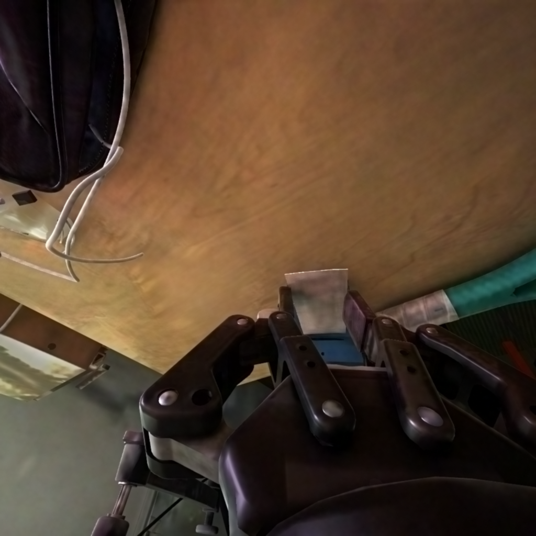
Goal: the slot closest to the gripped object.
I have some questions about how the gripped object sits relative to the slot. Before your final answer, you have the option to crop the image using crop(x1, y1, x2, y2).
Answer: crop(250, 220, 410, 380)
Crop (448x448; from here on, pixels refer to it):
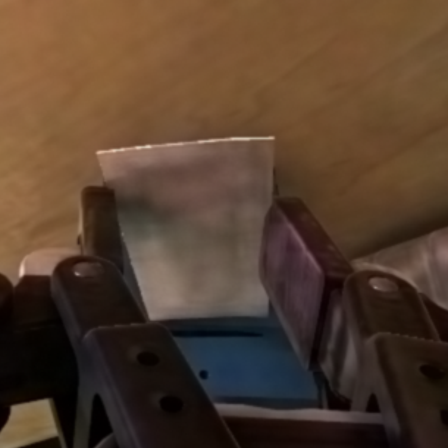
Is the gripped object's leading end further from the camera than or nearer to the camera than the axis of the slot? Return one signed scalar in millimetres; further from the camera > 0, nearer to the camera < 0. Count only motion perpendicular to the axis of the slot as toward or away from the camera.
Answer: 3.3
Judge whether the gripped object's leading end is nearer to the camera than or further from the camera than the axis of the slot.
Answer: further
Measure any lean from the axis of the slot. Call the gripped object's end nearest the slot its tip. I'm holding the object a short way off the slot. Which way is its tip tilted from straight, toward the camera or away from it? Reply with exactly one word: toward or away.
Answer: away
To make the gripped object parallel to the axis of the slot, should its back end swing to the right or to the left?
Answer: right
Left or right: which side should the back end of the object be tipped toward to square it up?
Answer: Right
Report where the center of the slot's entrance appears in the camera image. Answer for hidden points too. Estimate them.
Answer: [201, 333]
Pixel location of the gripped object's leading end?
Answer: [207, 317]
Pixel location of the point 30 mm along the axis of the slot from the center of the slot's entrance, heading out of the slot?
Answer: [205, 273]
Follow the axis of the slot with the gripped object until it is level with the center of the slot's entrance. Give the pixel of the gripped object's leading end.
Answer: [207, 325]
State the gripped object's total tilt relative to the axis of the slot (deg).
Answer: 15
